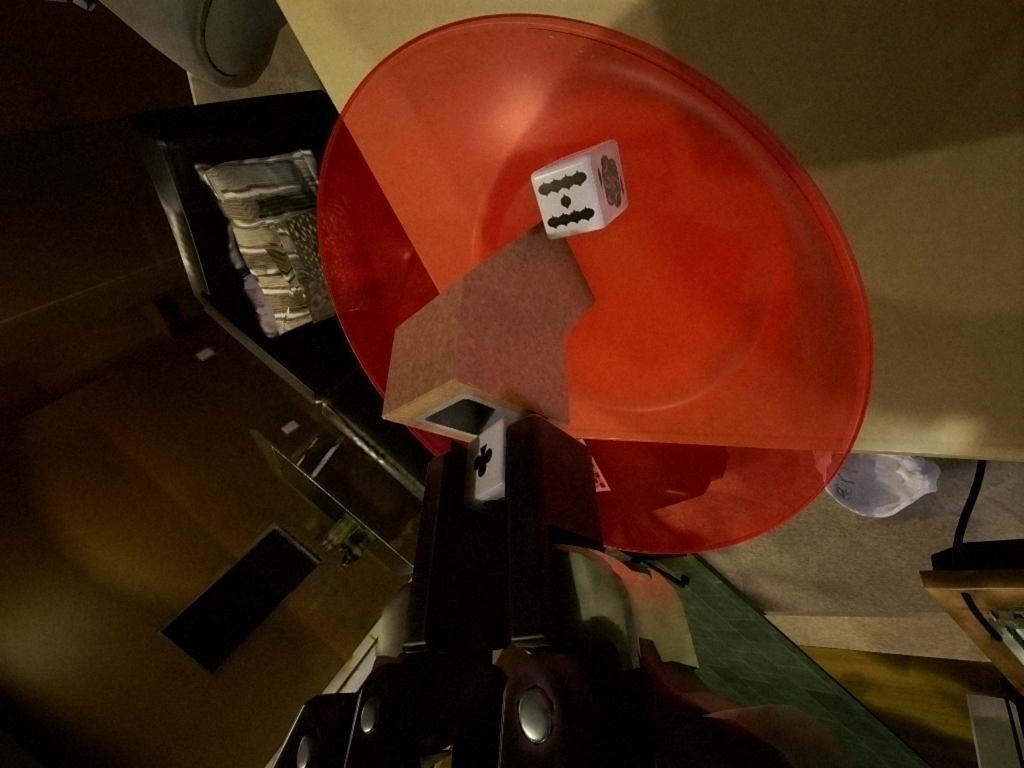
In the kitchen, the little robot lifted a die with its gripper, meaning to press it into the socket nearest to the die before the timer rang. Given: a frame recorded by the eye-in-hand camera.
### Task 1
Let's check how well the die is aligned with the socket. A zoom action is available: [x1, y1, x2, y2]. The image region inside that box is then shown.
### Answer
[390, 280, 670, 560]
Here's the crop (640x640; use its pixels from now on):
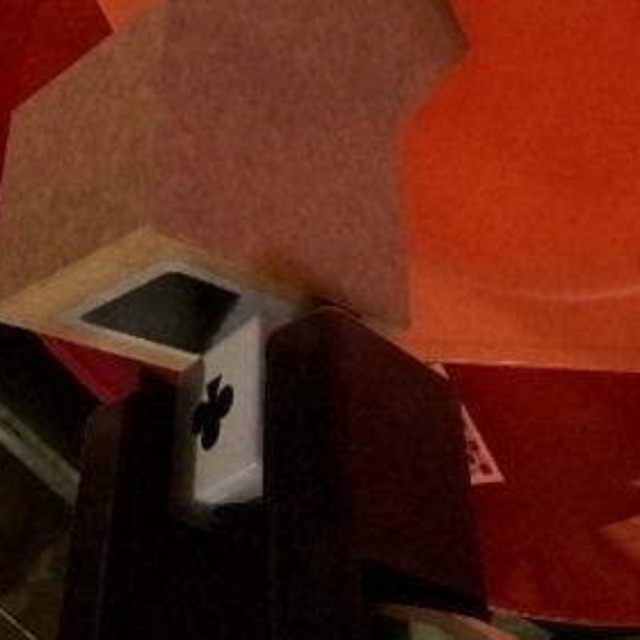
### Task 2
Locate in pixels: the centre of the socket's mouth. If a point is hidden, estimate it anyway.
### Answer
[188, 318]
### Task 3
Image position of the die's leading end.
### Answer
[280, 364]
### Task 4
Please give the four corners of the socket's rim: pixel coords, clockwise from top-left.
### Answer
[69, 317], [173, 269], [307, 318], [199, 356]
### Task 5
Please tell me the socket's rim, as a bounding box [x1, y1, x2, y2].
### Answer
[69, 269, 307, 356]
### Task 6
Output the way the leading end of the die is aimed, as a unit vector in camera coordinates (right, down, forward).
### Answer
[0.01, -0.78, 0.62]
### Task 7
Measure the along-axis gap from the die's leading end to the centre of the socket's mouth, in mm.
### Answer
4.9 mm
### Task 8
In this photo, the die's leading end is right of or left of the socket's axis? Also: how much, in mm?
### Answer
Right, 9.5 mm
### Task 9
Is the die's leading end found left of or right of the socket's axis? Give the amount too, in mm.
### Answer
Right, 9.5 mm
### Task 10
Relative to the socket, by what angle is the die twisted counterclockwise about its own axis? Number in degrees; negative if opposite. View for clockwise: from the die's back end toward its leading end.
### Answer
6
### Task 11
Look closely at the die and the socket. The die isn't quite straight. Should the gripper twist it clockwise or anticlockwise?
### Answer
clockwise
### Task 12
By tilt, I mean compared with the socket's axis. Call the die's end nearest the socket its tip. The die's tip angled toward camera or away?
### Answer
away
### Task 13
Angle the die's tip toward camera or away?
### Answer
toward
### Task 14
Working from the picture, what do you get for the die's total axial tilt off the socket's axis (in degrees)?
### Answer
12°
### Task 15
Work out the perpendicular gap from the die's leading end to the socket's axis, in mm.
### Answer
9.5 mm
